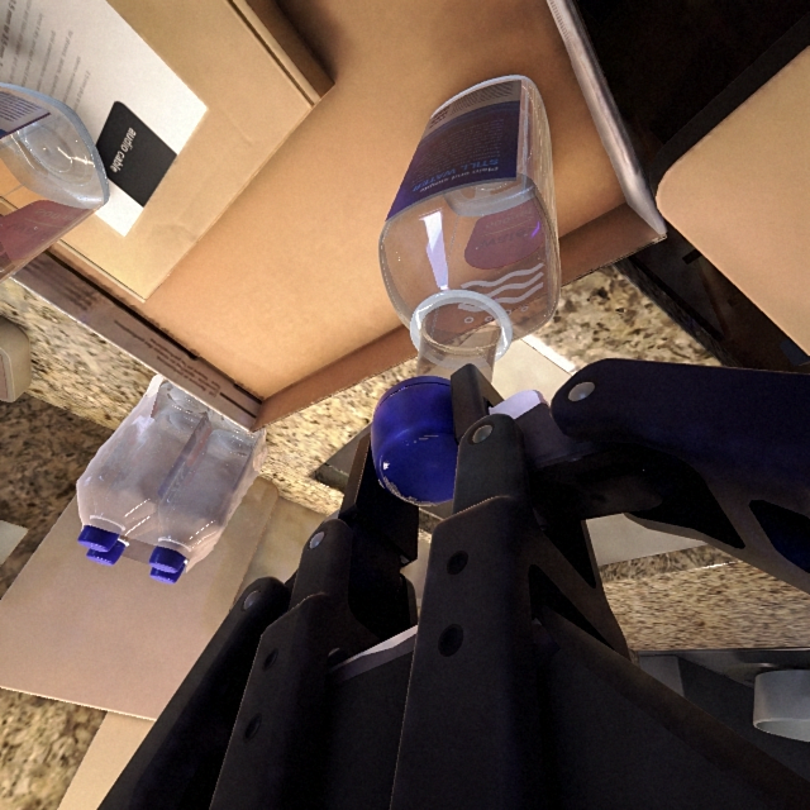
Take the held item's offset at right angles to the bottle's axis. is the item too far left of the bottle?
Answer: yes
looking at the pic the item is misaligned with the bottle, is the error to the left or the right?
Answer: to the left
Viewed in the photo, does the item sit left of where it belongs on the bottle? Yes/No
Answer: Yes
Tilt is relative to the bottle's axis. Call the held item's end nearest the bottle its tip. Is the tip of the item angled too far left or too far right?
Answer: Too far left
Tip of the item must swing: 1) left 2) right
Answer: 2
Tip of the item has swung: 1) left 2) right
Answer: 1
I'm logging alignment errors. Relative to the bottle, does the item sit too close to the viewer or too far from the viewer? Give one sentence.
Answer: It sits too far from the viewer.
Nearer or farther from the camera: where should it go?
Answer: nearer
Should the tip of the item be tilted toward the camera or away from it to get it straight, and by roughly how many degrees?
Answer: Toward the camera, 16.0°
